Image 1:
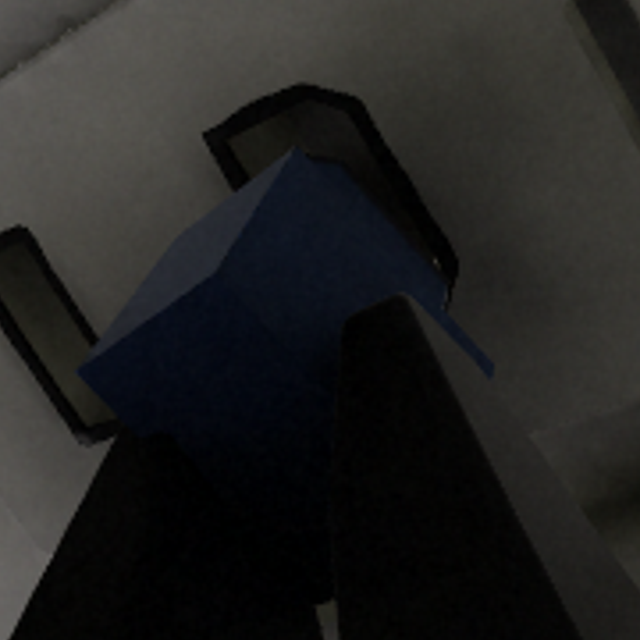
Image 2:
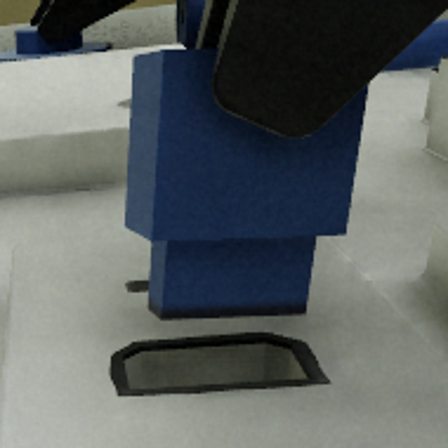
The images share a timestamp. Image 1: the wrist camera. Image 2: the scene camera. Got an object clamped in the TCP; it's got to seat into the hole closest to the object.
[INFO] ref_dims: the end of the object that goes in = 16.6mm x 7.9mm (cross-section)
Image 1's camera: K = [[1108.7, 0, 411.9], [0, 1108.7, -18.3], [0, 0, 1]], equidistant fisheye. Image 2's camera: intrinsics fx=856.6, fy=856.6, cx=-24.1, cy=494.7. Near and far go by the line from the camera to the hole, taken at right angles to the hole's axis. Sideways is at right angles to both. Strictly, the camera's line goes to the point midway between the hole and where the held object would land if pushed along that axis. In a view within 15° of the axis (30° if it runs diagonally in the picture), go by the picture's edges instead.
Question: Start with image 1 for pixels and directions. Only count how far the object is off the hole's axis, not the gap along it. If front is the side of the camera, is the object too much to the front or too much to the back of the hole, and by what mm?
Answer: Too much to the front, 2.4 mm.

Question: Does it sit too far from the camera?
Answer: No.

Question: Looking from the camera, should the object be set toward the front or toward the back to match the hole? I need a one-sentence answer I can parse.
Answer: It should be set toward the back.

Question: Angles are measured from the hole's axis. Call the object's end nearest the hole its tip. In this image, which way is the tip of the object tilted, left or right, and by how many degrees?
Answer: Left, 7 degrees

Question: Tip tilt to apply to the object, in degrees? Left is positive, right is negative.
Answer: -7°

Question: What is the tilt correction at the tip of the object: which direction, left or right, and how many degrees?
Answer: Right, 7°

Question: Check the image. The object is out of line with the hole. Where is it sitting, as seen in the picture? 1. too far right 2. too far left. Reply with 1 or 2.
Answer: 1

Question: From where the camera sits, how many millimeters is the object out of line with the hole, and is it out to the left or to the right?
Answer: 2.7 mm, to the right

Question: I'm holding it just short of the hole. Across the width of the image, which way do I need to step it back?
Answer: To the left.

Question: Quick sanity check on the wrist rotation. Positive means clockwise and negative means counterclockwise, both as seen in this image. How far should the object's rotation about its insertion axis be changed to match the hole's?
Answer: 9°

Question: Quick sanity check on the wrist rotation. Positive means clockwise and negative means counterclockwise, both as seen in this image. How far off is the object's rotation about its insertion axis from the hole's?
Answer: -9°

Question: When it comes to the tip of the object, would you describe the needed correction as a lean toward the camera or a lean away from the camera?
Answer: Toward

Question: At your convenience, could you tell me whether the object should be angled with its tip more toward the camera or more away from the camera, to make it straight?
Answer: Toward

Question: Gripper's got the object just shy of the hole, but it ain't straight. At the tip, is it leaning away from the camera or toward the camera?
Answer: Away

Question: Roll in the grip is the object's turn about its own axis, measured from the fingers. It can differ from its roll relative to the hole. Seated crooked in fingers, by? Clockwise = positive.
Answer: -9°

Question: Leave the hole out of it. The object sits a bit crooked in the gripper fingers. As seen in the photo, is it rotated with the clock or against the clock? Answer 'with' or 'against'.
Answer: against
